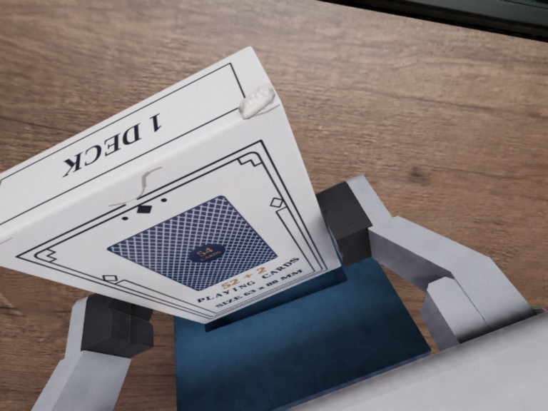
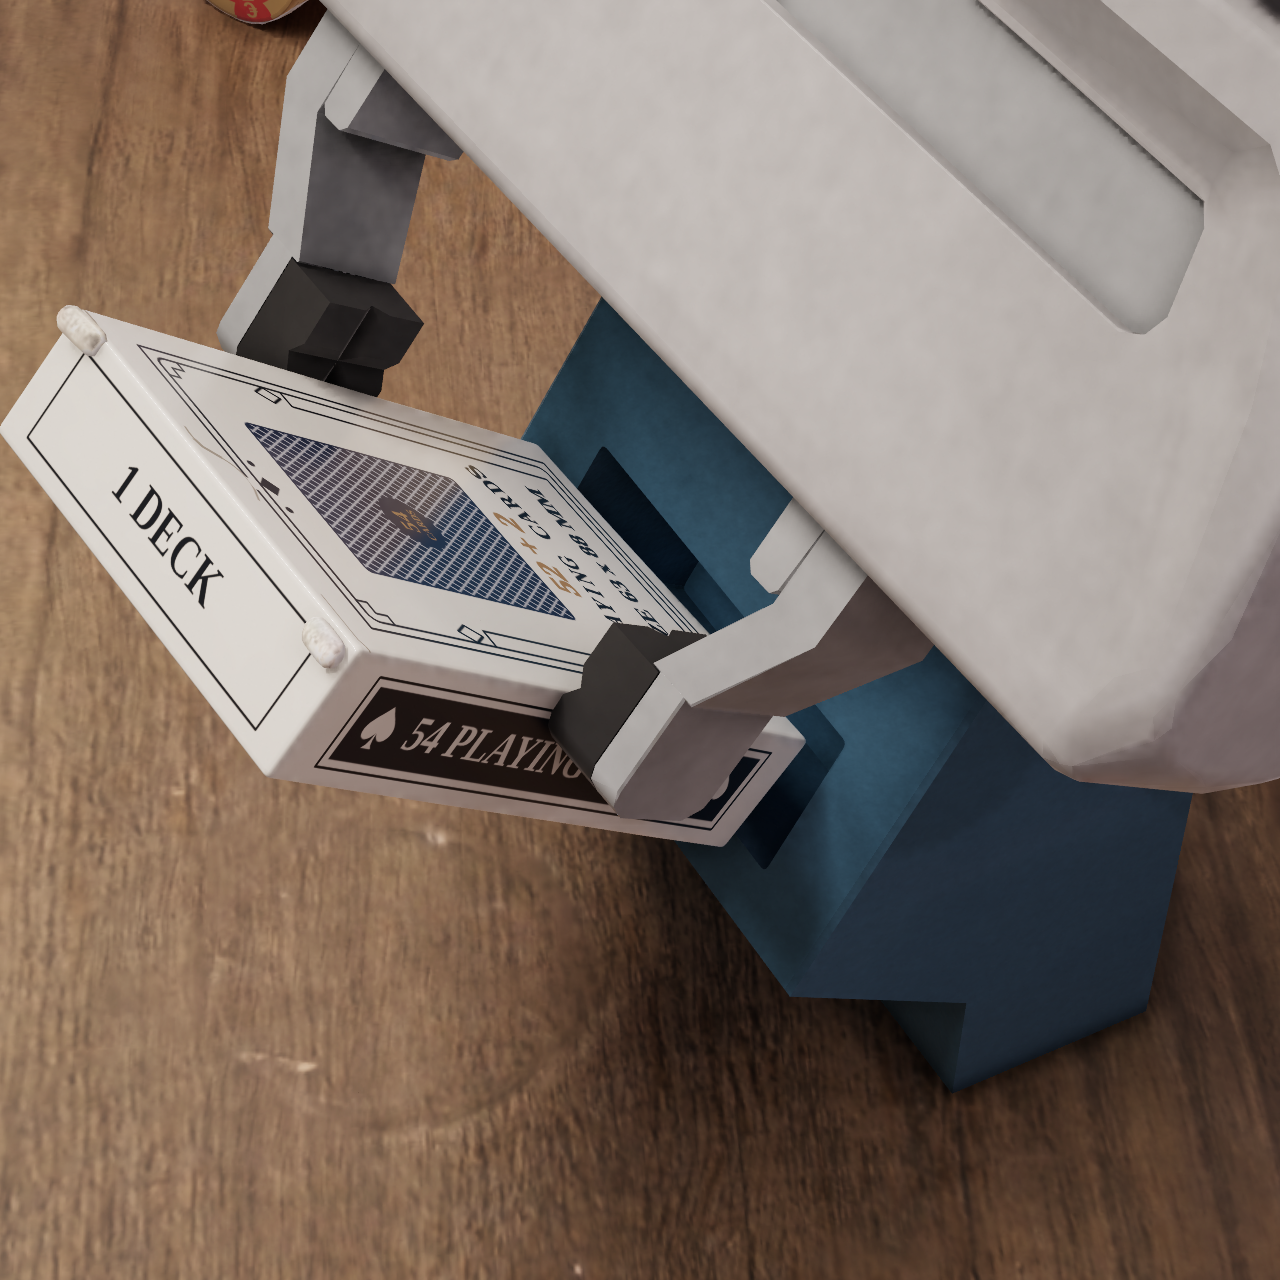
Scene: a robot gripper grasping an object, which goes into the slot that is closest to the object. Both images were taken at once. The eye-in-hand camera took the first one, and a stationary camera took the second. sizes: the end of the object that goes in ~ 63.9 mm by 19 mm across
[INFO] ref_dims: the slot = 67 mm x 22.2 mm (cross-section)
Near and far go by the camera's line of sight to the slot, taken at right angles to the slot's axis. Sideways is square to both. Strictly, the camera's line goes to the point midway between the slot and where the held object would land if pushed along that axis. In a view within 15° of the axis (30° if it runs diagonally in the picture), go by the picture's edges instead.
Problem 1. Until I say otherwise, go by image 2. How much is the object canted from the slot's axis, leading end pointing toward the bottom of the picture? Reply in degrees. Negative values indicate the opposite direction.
+3
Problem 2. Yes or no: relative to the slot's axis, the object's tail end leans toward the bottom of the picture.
No
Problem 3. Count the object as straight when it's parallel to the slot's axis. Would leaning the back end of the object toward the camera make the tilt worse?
Yes
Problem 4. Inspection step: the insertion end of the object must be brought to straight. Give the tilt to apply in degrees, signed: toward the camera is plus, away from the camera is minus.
11°
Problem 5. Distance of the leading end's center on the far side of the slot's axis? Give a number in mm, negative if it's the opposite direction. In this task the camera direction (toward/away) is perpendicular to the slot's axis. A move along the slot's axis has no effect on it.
-0.6
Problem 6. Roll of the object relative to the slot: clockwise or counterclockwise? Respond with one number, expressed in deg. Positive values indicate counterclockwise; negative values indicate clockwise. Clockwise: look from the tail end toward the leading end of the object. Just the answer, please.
0
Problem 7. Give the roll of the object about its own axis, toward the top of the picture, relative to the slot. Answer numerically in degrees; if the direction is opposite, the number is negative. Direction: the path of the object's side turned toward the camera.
0
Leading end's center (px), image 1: [265, 276]
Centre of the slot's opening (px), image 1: [270, 284]
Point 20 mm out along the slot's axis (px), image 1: [259, 263]
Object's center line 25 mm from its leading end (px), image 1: [243, 257]
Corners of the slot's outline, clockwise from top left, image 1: [200, 288], [329, 241], [348, 280], [205, 333]
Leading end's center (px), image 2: [629, 640]
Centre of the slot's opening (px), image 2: [681, 650]
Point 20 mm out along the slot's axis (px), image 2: [571, 636]
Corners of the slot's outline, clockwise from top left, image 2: [603, 443], [847, 743], [764, 871], [531, 566]
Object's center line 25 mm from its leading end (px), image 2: [515, 614]
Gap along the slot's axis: 10.2 mm
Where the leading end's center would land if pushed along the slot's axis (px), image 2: [684, 647]
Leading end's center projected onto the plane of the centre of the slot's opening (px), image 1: [270, 286]
